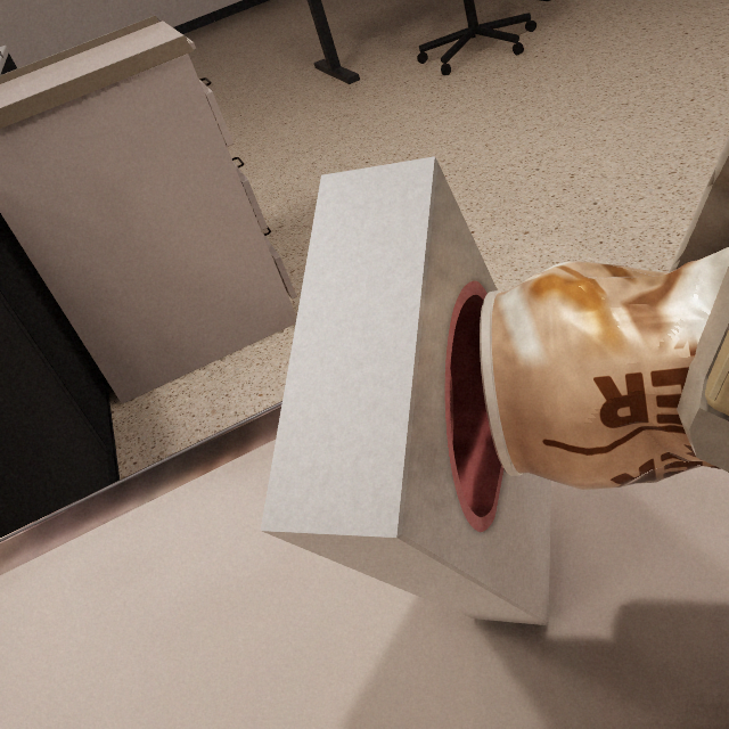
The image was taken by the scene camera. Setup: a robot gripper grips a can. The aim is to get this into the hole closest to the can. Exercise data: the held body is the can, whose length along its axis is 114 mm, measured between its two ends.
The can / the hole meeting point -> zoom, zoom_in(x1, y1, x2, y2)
zoom_in(289, 170, 729, 610)
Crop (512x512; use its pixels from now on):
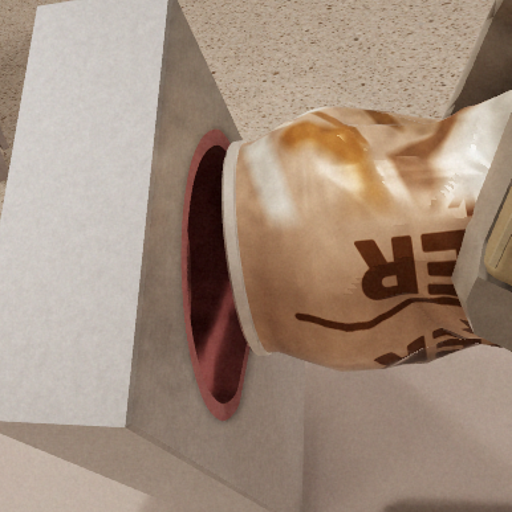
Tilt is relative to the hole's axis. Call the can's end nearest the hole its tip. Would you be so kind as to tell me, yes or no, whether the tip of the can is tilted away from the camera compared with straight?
No
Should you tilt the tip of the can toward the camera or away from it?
away
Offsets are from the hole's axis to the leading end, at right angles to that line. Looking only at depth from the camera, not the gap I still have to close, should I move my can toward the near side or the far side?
Toward the near side.
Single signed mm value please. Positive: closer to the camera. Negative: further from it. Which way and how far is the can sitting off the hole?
-5
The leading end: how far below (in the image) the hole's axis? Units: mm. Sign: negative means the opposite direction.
-6
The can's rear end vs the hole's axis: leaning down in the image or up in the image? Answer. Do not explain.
Up
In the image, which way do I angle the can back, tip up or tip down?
Tip up
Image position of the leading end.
[246, 248]
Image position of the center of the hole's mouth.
[223, 272]
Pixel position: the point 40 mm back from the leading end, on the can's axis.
[413, 229]
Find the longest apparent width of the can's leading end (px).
215 px
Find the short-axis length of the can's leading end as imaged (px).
40 px
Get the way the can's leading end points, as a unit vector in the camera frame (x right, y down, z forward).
[-0.93, 0.12, 0.36]
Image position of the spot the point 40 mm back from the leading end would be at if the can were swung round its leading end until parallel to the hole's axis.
[414, 242]
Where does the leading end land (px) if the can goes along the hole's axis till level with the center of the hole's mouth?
[227, 248]
